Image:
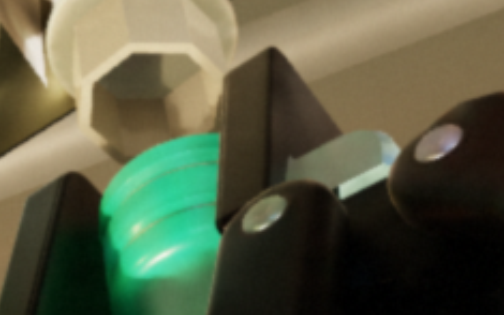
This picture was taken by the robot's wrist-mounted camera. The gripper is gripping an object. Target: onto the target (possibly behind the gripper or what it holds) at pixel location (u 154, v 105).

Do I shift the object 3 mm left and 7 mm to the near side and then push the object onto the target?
Not yet. Swing the object's rear end 5° to the near side, pivoting on its leading end. Then make that move, and push it straight on.
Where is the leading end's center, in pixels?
(200, 208)
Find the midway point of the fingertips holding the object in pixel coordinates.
(200, 184)
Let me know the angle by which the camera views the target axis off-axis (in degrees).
36°
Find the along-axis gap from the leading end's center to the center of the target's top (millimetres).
14 mm
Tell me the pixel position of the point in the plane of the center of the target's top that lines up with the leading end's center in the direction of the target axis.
(186, 140)
